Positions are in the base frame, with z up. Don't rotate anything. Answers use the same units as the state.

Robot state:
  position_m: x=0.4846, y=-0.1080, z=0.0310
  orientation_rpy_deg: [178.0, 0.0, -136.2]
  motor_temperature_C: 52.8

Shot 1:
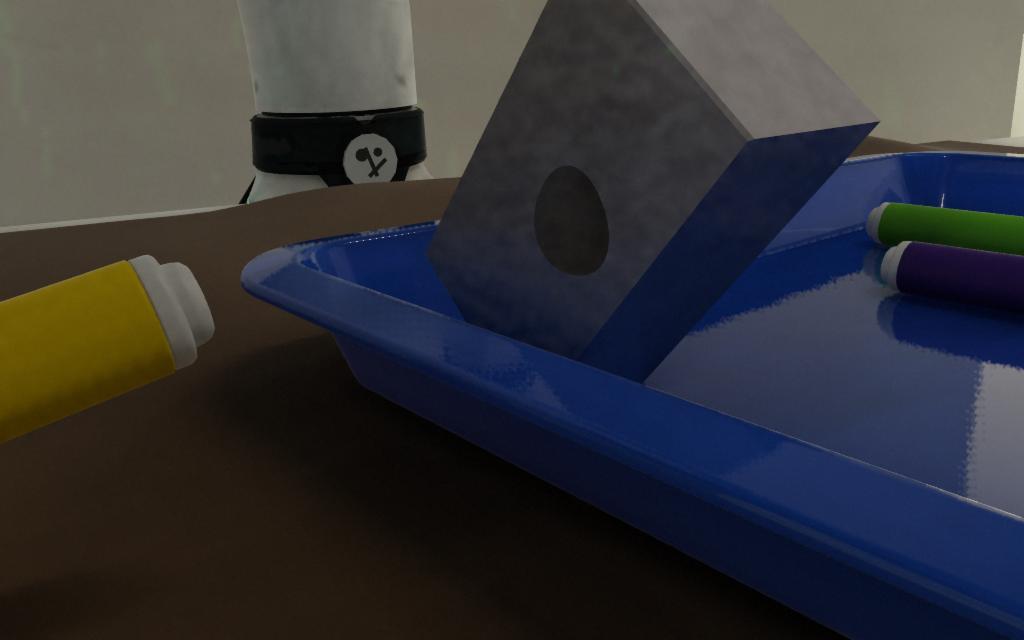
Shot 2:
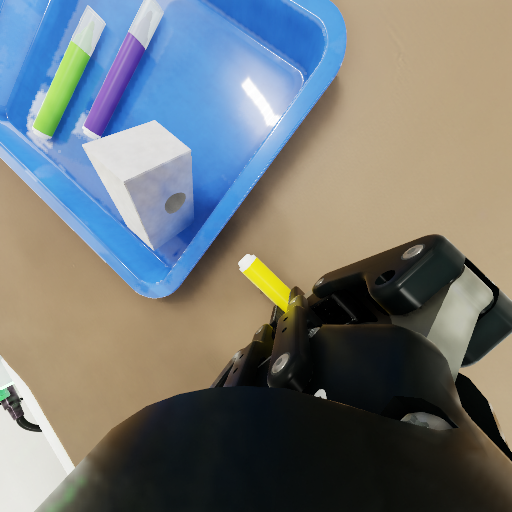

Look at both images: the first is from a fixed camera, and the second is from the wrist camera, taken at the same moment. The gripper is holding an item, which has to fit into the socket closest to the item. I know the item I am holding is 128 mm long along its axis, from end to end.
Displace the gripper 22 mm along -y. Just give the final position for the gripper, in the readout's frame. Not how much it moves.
x=0.4846, y=-0.1300, z=0.0310
